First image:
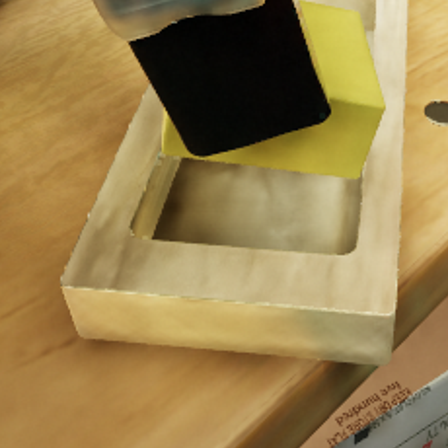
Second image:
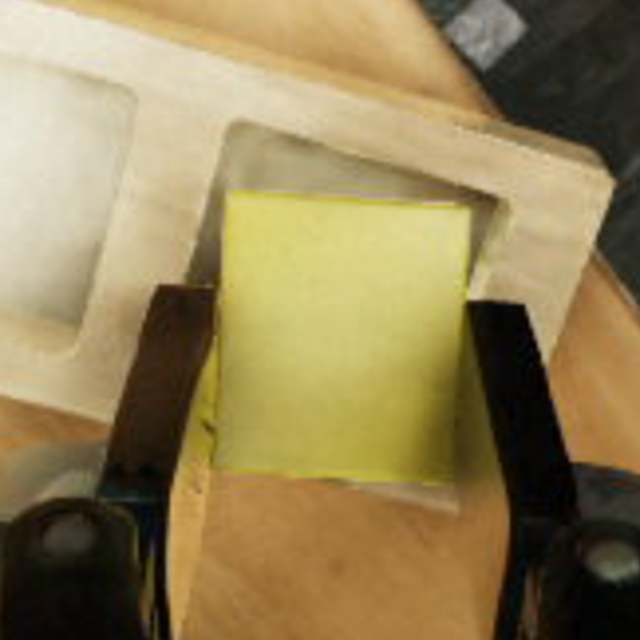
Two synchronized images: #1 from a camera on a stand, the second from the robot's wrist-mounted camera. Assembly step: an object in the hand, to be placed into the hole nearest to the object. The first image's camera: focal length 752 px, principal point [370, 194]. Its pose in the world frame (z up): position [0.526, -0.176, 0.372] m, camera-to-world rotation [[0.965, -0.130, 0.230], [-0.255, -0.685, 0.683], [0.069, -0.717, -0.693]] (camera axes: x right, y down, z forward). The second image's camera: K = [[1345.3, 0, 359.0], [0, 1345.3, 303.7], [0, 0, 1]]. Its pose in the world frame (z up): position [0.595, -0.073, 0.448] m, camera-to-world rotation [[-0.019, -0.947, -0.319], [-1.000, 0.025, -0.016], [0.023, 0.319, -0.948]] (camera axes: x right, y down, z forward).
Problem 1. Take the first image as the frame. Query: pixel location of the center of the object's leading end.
[259, 114]
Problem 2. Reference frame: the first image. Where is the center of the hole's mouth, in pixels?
[260, 169]
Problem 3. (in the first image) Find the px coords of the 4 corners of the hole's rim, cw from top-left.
[182, 96], [370, 113], [355, 258], [125, 237]
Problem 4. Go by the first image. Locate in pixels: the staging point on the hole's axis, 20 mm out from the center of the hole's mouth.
[256, 80]
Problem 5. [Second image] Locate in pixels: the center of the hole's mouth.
[331, 292]
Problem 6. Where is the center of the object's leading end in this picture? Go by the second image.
[336, 324]
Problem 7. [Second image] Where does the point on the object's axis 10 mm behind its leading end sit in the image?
[338, 331]
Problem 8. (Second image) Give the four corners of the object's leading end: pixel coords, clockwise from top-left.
[231, 187], [457, 201], [439, 458], [216, 445]
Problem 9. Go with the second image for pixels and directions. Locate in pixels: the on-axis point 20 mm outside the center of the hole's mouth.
[332, 344]
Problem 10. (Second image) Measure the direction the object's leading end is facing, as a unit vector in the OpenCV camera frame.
[-0.05, -0.08, 1.00]
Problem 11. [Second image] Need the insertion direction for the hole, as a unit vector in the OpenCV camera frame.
[-0.02, -0.32, 0.95]
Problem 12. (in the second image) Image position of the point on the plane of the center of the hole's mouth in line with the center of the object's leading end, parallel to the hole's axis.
[335, 291]
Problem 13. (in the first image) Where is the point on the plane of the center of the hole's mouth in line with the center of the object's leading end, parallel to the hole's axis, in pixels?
[261, 171]
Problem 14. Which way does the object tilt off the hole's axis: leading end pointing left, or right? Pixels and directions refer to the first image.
Left
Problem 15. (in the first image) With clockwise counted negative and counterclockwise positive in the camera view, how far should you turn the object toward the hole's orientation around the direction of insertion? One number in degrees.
-13°
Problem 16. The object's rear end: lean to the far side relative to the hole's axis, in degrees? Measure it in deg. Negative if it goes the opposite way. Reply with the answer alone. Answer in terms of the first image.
0
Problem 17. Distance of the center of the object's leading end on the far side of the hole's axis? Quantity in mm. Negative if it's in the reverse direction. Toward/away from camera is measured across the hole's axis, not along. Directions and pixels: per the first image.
-1
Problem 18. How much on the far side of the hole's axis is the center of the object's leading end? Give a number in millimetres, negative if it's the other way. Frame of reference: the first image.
-1
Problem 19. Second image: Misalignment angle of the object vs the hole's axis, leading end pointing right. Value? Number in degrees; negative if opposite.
-1
